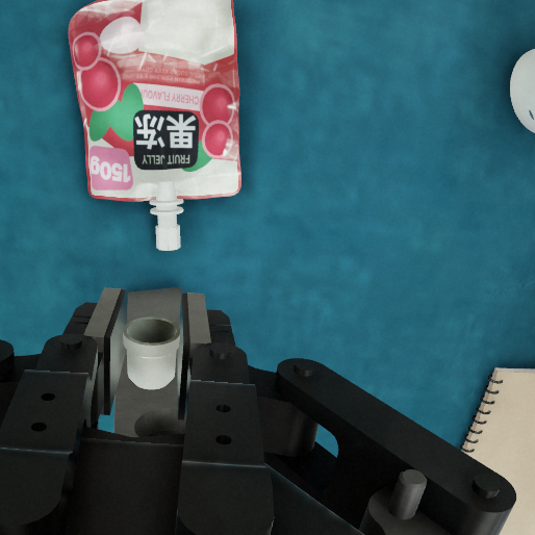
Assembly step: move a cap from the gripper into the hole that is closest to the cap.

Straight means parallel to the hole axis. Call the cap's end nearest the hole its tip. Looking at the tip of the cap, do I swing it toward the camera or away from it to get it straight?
Toward
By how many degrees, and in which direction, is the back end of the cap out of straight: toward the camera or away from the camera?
4°, toward the camera
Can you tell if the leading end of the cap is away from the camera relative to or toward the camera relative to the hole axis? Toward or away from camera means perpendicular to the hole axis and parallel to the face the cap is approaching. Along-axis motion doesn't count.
Toward
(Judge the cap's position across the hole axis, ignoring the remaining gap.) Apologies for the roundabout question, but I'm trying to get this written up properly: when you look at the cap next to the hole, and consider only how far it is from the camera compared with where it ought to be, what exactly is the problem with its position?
It's too close to the camera
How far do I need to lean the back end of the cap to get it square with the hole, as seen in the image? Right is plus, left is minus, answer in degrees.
-6°
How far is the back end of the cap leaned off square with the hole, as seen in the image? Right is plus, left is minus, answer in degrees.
6°
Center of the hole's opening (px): (163, 424)
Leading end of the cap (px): (151, 378)
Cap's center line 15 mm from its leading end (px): (151, 335)
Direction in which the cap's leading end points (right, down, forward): [-0.03, 0.92, 0.38]
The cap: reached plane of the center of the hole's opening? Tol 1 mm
No
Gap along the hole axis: 26 mm
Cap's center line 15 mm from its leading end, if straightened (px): (146, 334)
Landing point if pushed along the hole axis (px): (158, 445)
